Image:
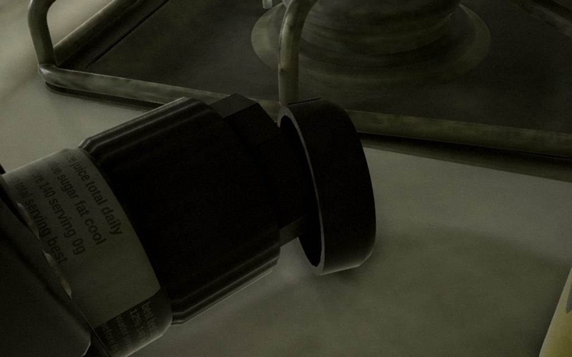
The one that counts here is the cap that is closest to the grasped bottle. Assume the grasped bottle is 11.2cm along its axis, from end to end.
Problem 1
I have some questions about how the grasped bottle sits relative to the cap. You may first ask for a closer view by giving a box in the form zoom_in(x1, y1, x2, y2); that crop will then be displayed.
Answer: zoom_in(20, 17, 360, 357)
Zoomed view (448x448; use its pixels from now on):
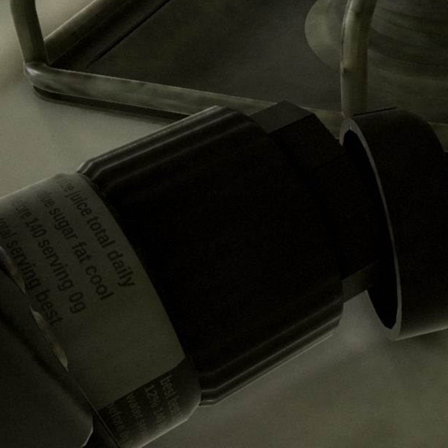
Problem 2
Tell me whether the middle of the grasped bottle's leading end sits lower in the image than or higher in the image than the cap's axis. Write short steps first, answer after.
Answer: Leading end at [321, 196], cap at [367, 229]
Gap along the axis ≈ 7.9 mm
Pushed straight in, it lands at [365, 188]
Its miss has a component of 40.9 px toward the top of the picture
Scale that way ≈ 5.57 px/mm
Offset = 40.9 / 5.57 = 7.3 mm
Answer: Higher
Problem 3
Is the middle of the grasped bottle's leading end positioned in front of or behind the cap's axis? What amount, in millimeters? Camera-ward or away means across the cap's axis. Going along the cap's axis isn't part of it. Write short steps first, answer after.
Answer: Leading end at [321, 196], cap at [367, 229]
Gap along the axis ≈ 7.9 mm
Pushed straight in, it lands at [365, 188]
Its miss has a component of 6.2 px toward the viewer
Scale that way ≈ 1.04 px/mm
Offset = 6.2 / 1.04 = 6.0 mm
Answer: In front, 6.0 mm
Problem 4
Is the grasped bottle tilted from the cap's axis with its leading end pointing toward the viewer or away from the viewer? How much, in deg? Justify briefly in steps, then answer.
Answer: If it were straight, the grasped bottle would be seen about 82° from end-on
It's seen about 67° from end-on
Its tail end leans 82 - 67 = 15° toward the viewer, so its leading end points away from the viewer
Answer: Away, 15°
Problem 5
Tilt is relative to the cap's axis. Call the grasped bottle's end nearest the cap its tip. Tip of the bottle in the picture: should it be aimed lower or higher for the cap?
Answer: lower
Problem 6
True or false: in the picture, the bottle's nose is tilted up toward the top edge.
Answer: True
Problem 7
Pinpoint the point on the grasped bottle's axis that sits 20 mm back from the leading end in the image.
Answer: [220, 247]
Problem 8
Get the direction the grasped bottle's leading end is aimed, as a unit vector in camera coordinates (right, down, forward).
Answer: [0.81, -0.43, 0.41]
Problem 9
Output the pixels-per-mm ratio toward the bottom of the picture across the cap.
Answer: 5.5
